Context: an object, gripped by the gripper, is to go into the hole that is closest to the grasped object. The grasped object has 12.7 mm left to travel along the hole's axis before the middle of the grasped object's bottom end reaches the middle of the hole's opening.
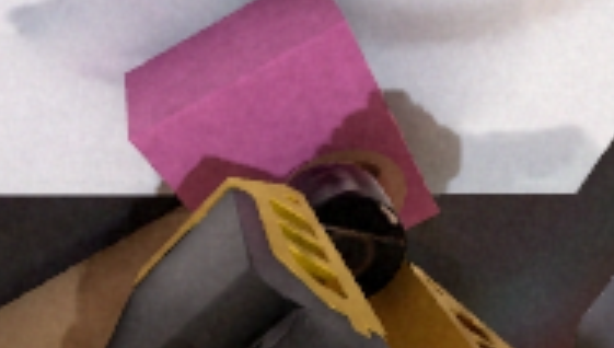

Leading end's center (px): [329, 215]
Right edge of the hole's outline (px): [392, 183]
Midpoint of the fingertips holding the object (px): [338, 236]
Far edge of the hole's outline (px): [354, 238]
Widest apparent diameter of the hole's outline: 110 px
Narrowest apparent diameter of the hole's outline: 77 px
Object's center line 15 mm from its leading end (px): [342, 243]
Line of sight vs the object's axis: 30.3 degrees
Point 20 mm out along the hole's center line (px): [361, 253]
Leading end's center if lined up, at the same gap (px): [353, 234]
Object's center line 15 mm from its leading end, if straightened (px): [345, 256]
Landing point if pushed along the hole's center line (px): [318, 184]
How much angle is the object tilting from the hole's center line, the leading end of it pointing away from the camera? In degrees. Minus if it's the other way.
15.9
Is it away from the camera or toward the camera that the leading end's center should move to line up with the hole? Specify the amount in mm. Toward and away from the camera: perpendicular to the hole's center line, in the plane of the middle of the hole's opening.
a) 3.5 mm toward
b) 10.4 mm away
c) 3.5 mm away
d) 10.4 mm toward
b
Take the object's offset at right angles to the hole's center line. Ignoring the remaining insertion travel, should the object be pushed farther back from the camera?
Yes.
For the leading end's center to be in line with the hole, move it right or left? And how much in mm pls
Right, 4.0 mm
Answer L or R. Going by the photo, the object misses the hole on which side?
L
